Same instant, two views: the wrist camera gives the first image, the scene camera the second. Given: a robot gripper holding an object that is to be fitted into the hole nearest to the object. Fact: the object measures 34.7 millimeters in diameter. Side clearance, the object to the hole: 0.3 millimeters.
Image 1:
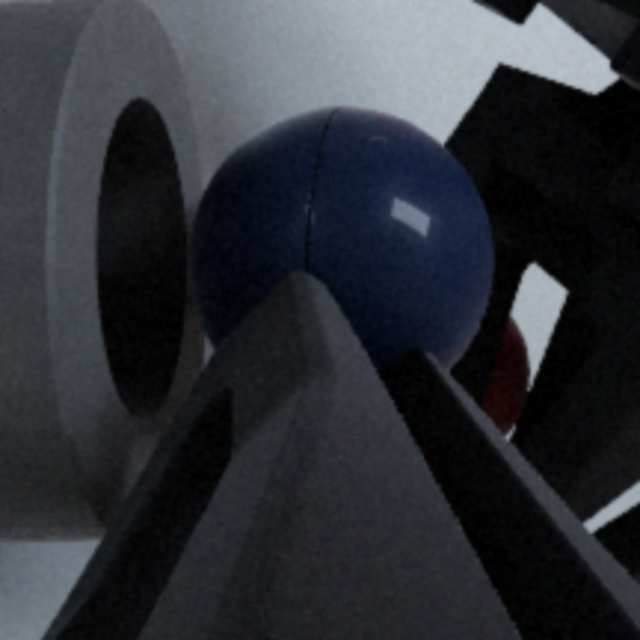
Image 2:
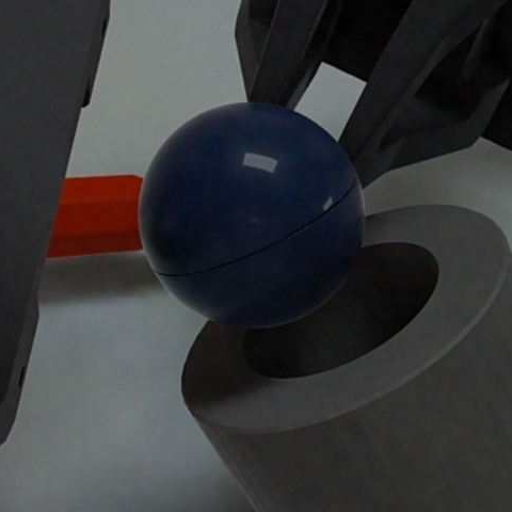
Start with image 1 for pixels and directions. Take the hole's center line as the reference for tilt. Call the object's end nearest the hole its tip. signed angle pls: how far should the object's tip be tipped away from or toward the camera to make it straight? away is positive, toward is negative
-5°

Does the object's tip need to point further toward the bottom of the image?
Yes

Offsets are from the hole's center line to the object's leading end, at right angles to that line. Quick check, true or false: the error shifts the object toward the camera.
False
